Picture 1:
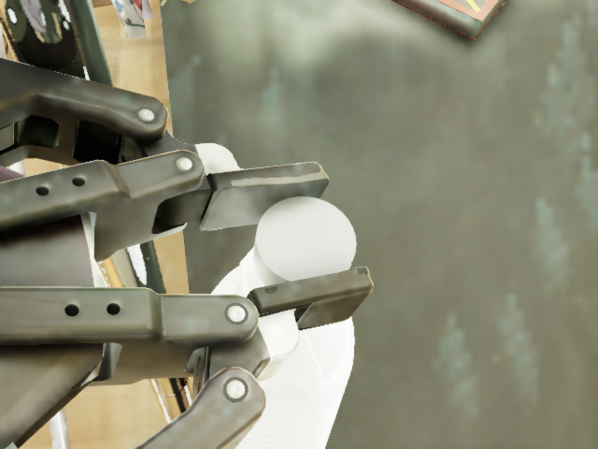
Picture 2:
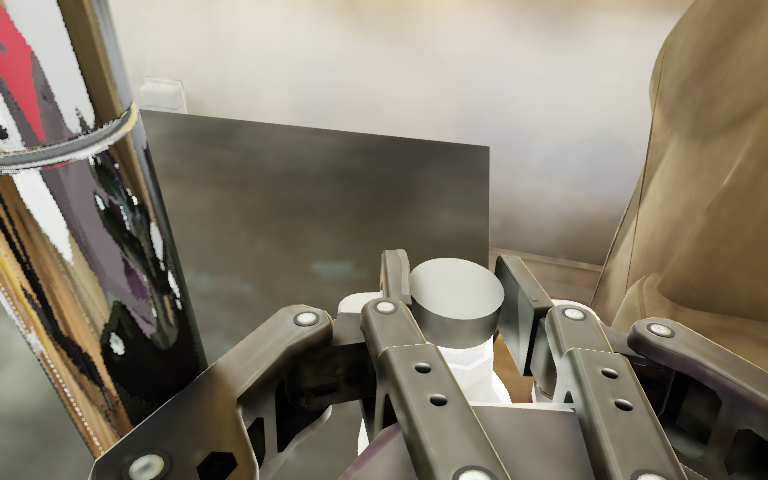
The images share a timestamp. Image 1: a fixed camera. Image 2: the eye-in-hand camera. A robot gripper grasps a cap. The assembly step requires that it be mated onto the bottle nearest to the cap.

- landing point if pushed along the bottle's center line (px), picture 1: [300, 261]
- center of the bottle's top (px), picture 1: [279, 271]

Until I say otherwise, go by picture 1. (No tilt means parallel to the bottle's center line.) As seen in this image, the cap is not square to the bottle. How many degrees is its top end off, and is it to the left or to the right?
4 degrees, to the right

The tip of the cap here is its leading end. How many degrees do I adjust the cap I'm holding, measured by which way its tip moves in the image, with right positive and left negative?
4°
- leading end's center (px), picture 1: [301, 258]
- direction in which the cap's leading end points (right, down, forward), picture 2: [-0.06, 0.83, 0.56]
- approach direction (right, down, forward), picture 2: [-0.03, 0.78, 0.62]
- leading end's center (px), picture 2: [450, 315]
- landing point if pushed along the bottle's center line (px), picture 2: [449, 320]
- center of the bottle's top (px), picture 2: [455, 338]
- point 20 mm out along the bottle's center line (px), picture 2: [464, 292]
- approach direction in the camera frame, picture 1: [-0.05, 0.51, 0.86]
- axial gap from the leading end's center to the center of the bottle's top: 0.24 cm

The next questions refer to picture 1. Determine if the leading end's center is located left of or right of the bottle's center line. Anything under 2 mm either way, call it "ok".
right

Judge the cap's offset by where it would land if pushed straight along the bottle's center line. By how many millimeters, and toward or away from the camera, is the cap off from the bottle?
4.0 mm away from the camera.

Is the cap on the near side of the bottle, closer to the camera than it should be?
No
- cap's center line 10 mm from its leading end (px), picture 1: [305, 242]
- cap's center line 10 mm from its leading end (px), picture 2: [454, 291]

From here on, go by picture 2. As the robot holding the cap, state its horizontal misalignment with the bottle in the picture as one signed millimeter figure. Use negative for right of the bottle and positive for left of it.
+2.8 mm

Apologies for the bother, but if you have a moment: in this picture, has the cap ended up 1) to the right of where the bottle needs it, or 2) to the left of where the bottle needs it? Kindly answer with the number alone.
2
